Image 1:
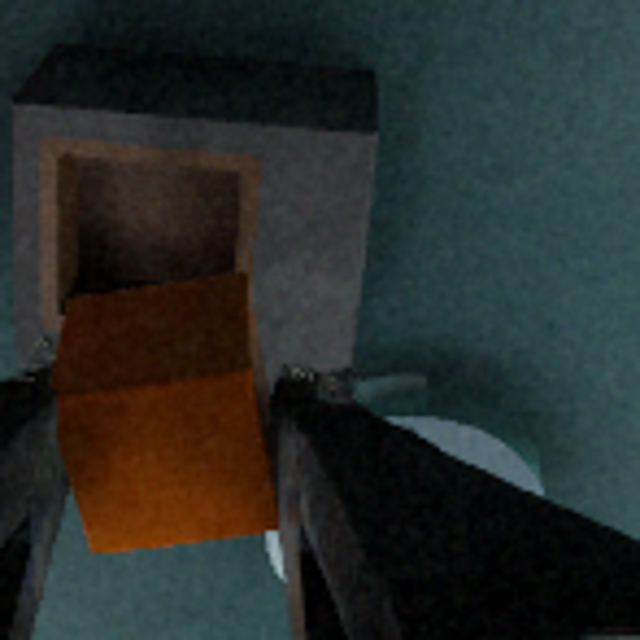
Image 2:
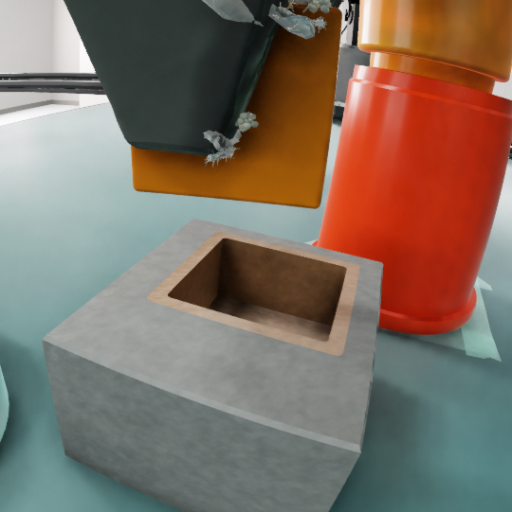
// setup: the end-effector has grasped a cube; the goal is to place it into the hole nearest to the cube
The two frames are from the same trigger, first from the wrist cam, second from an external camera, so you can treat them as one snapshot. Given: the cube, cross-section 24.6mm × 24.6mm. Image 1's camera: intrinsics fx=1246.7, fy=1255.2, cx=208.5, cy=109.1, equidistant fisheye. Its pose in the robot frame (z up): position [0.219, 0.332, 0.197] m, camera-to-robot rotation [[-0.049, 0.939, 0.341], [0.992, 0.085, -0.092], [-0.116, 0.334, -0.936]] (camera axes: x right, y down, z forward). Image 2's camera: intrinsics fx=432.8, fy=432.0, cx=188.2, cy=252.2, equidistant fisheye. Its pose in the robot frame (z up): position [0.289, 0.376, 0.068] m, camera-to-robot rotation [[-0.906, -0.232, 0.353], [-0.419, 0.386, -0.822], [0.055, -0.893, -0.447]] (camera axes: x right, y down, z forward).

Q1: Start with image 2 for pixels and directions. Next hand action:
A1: Tilt the cube's tail end 6 degrees away from the camera, pivoting on its leading end. Roll it 13 degrees clockwise, as seen from its tail end. Move the cube 0.76 cm right and 0.58 cm away from the camera. Then guide it straight in.

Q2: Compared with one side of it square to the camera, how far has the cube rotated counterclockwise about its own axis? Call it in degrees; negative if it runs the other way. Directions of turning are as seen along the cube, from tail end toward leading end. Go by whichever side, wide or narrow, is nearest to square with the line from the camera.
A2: -6

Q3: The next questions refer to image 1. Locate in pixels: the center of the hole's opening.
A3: [146, 247]

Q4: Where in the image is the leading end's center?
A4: [173, 361]

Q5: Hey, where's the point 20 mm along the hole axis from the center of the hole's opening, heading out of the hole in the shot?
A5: [122, 310]

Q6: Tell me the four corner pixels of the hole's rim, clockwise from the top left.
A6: [57, 154], [241, 171], [231, 335], [57, 316]

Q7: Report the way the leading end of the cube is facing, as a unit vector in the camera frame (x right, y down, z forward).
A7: [0.00, -0.35, 0.94]

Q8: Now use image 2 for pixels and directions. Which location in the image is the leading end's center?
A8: [235, 167]

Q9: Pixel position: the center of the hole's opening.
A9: [267, 280]

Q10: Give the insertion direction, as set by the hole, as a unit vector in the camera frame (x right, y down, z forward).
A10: [-0.05, 0.89, 0.45]

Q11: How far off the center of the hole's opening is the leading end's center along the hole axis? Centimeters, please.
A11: 2.19 cm

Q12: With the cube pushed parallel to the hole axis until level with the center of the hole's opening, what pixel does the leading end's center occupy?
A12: [222, 291]

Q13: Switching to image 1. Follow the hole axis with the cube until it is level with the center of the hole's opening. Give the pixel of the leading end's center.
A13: [193, 287]

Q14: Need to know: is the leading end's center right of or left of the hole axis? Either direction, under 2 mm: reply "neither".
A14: right

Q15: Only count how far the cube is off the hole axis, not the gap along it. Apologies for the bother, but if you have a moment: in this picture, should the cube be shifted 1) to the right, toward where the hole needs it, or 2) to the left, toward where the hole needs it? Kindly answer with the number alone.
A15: 2
